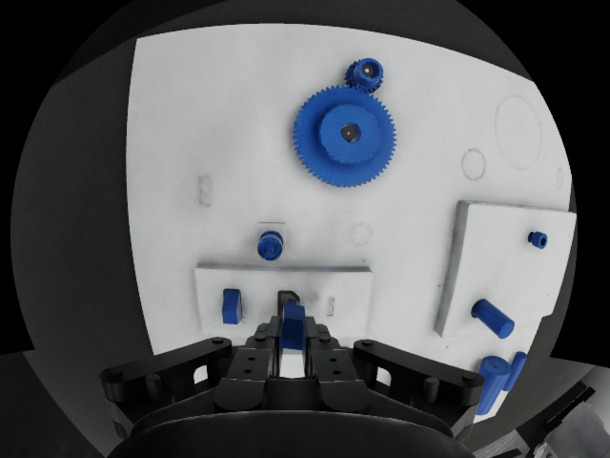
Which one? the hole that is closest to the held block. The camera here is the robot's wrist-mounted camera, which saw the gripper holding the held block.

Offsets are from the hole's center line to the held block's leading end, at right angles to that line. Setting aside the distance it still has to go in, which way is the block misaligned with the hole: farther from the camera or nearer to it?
Farther

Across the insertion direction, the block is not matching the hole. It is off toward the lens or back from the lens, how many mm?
Back from the lens, 2.0 mm.

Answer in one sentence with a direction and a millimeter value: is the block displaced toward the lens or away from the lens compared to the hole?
It is displaced 2.0 mm away from the lens.

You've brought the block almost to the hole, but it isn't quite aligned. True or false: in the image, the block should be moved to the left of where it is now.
True
